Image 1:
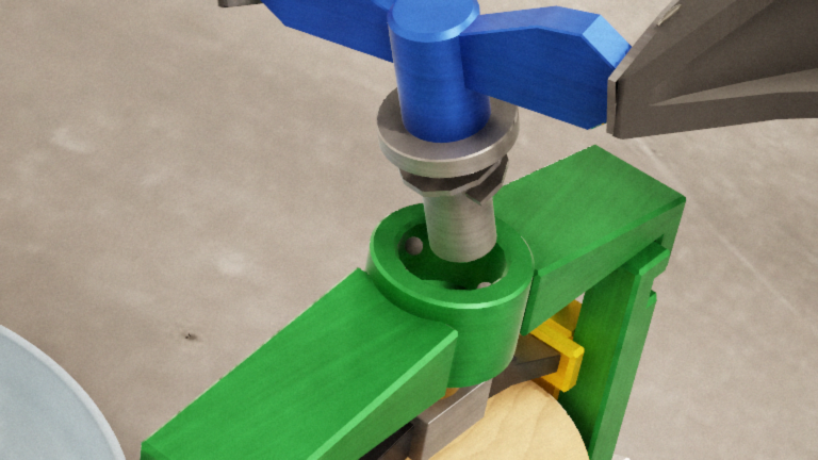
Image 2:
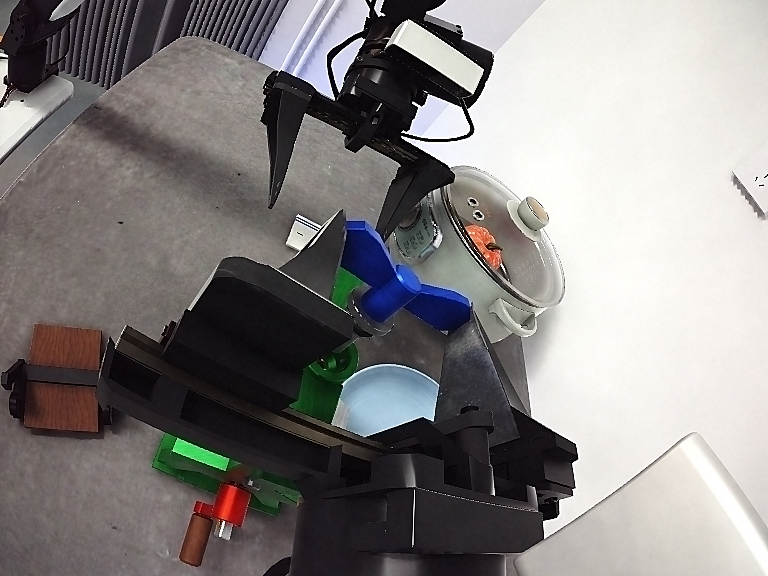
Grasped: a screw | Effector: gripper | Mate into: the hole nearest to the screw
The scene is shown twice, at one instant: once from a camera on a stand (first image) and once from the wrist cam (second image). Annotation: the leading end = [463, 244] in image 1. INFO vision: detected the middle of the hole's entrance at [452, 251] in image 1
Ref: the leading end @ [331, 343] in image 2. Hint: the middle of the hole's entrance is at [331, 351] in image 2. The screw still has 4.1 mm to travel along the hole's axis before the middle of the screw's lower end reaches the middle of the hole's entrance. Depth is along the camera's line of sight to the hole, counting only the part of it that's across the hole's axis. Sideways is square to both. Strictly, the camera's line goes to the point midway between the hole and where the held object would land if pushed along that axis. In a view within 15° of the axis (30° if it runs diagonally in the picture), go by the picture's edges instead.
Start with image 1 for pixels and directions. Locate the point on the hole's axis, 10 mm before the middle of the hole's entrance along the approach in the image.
[461, 208]
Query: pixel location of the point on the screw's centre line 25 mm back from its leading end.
[449, 137]
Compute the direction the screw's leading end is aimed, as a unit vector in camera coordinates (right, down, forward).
[0.11, 0.73, 0.68]
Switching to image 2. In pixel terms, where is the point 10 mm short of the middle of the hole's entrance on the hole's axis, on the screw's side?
[341, 343]
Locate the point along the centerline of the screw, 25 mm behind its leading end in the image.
[365, 314]
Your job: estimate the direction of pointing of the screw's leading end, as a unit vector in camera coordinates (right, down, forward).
[-0.67, 0.58, 0.46]
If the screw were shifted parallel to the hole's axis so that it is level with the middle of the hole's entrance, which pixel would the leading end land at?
[327, 346]
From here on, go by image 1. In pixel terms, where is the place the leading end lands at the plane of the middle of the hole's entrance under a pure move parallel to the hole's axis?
[460, 262]
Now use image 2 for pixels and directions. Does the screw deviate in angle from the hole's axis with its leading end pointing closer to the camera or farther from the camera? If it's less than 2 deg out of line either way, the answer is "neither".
closer
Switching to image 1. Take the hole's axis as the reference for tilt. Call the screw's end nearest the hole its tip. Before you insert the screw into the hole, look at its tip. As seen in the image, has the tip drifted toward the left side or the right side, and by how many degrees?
The right side, 13.8 degrees
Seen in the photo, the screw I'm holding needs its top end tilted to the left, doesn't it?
No
